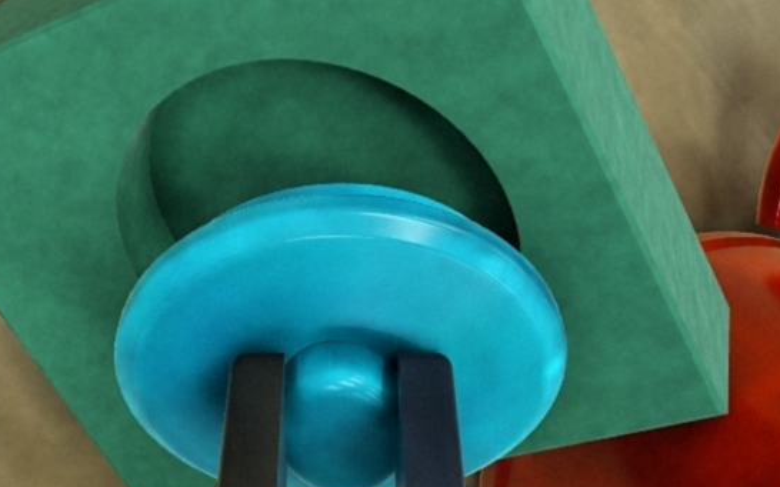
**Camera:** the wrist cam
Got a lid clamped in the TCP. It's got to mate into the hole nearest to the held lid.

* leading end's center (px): [338, 313]
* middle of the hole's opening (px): [311, 243]
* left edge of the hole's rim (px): [120, 159]
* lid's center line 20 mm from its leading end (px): [339, 435]
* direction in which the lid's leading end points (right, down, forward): [0.00, -0.67, 0.75]
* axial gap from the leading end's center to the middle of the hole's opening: 14.7 mm
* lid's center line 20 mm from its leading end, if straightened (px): [296, 415]
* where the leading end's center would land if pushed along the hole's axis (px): [364, 249]

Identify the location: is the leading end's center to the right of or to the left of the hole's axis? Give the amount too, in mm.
right, 7.3 mm

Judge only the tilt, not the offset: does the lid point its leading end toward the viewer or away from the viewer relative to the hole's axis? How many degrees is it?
toward, 3 degrees

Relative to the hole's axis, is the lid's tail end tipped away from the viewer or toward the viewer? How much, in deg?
away, 3 degrees

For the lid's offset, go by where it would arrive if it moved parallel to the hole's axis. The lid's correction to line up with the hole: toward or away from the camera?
Away

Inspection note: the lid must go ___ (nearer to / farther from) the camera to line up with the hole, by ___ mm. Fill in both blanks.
Farther from, 2.9 mm

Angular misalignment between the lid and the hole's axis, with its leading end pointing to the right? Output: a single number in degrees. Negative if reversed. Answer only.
-17
